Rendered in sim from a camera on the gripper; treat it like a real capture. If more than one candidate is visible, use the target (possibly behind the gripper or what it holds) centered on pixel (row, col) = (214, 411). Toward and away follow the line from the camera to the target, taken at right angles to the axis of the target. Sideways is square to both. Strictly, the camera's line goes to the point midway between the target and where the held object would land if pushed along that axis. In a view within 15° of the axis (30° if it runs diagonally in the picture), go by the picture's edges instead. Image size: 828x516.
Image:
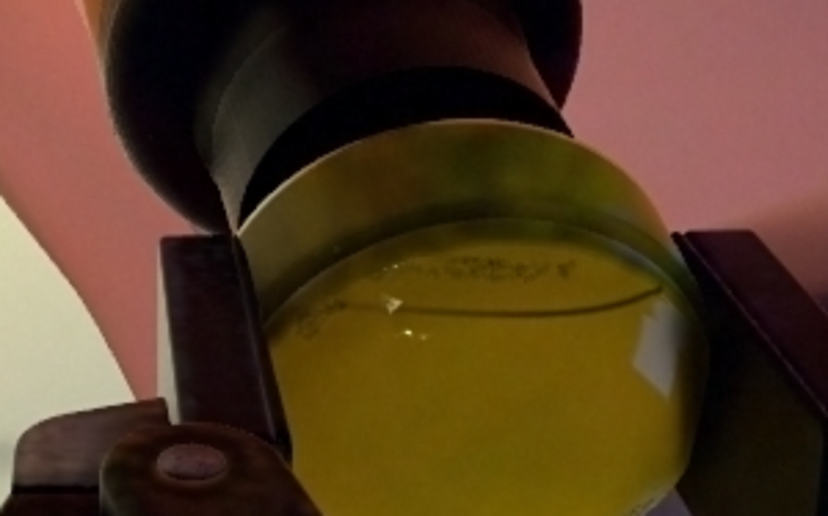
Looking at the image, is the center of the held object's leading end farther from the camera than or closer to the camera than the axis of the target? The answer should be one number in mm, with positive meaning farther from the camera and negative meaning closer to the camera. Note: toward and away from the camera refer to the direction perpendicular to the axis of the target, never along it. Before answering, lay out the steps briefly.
Leading end at (440, 305), target at (411, 214)
Gap along the axis ≈ 9.2 mm
Pushed straight on, it lands at (413, 240)
Its miss has a component of 24.5 px farther from the camera
Scale that way ≈ 8.49 px/mm
Offset = 24.5 / 8.49 = 2.9 mm
Final answer: 2.9
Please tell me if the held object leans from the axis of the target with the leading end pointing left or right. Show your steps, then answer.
Leading end at (440, 305)
10 mm back along its center line: (463, 387)
If it were straight, that would be at (473, 384)
The difference has a component of 10.5 px left
At about 12.24 px/mm, that's 10.5 / 12.24 = 0.9 mm
Its rear end leans asin(0.9 / 10) = 5° that way, so its leading end points right
Final answer: right
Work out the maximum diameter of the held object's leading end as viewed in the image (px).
468 px
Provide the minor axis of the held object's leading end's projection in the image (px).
342 px
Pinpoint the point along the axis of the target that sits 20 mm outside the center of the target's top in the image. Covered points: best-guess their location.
(475, 364)
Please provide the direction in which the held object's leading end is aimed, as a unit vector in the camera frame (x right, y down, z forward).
[-0.04, -0.55, 0.83]
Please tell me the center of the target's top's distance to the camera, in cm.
18.0 cm
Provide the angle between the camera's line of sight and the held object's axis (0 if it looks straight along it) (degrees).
43°
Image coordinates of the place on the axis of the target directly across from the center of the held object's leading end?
(439, 279)
